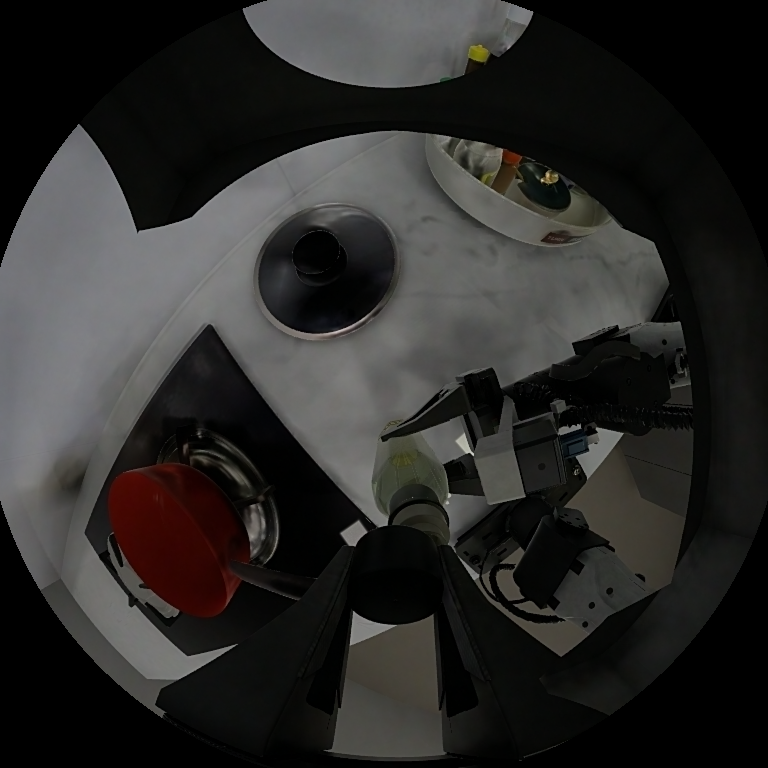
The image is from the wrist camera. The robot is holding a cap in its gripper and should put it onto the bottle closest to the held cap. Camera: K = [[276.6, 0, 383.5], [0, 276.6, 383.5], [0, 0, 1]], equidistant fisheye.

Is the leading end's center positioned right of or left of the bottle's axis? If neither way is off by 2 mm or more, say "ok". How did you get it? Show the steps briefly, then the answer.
Leading end at x=395, y=555, bottle at x=424, y=550
Gap along the axis ≈ 7.9 mm
Pushed straight on, it lands at x=395, y=544
Its miss has a component of 27.8 px left
Scale that way ≈ 2.57 px/mm
Offset = 27.8 / 2.57 = 10.8 mm
Answer: Left
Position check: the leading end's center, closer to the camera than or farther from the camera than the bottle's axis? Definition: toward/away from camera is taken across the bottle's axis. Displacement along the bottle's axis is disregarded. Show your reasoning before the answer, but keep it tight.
Leading end at x=395, y=555, bottle at x=424, y=550
Gap along the axis ≈ 7.9 mm
Pushed straight on, it lands at x=395, y=544
Its miss has a component of 9.6 px closer to the camera
Scale that way ≈ 2.0 px/mm
Offset = 9.6 / 2.0 = 4.8 mm
Answer: Closer
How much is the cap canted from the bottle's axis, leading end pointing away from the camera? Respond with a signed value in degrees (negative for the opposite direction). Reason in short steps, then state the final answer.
If it were straight, the cap would be seen about 36° from end-on
It's seen about 43° from end-on
Its tail end leans 43 - 36 = 7° farther from the camera, so its leading end points closer to the camera
Answer: -7
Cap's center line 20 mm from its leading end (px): x=395, y=596
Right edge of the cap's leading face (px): x=437, y=551
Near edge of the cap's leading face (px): x=390, y=524
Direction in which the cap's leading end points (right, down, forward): [0.03, -0.12, 0.99]
